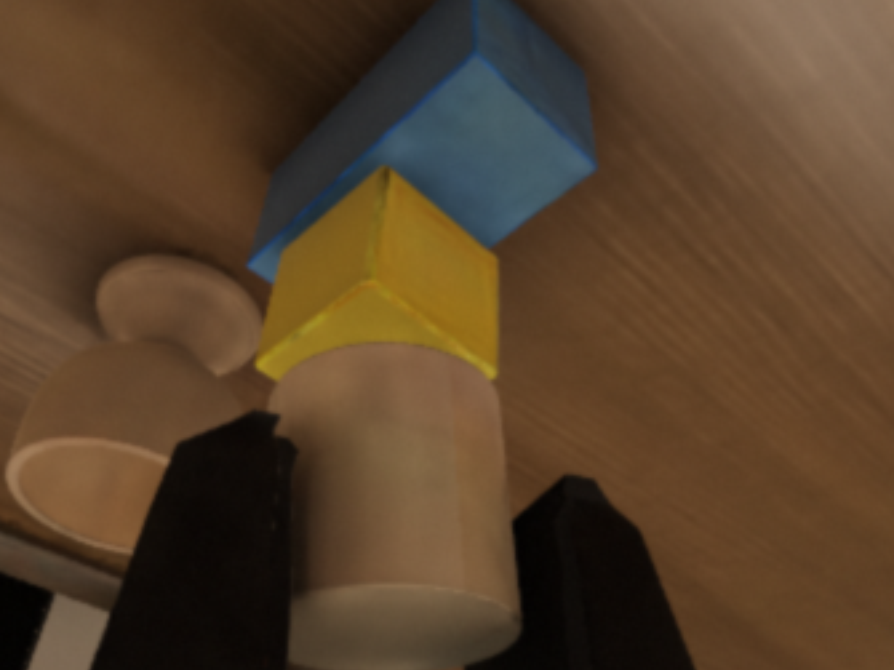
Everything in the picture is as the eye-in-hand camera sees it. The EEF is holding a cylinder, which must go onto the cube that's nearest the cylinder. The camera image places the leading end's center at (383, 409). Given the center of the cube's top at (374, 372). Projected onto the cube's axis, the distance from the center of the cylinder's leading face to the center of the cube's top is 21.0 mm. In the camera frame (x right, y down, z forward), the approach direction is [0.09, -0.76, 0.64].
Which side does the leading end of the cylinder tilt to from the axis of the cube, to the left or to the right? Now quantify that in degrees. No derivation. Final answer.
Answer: Left, 6°
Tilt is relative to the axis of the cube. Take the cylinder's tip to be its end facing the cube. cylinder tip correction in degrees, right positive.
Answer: 6
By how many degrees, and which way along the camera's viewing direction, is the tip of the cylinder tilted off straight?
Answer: 5° toward the camera
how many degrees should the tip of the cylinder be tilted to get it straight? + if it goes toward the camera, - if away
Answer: -5°
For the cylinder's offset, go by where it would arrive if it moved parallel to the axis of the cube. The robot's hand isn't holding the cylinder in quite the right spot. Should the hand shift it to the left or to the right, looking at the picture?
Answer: It should shift it to the left.
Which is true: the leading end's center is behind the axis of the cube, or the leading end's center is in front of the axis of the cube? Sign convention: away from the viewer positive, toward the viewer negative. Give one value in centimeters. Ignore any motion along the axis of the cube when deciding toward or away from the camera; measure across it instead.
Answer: -1.73
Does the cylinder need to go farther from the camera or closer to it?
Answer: Farther from the camera, by 17.3 mm.
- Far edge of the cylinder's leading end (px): (375, 466)
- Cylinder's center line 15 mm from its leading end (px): (385, 514)
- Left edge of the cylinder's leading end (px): (268, 406)
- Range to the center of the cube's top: 13.5 cm
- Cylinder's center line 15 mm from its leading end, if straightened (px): (373, 508)
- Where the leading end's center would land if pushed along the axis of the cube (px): (395, 298)
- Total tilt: 7°
